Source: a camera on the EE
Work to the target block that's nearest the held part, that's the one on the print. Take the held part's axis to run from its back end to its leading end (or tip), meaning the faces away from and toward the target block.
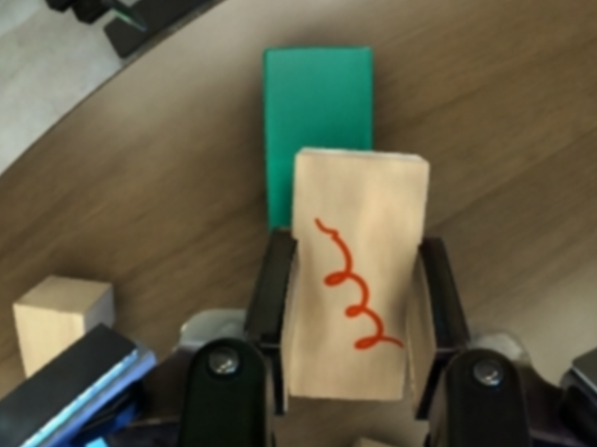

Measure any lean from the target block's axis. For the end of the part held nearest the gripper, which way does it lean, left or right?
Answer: left
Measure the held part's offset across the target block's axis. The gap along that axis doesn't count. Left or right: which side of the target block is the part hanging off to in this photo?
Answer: right
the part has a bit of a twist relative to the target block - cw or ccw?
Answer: cw
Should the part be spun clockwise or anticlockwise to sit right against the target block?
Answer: anticlockwise
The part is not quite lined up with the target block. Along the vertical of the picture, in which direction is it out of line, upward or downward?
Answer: Downward
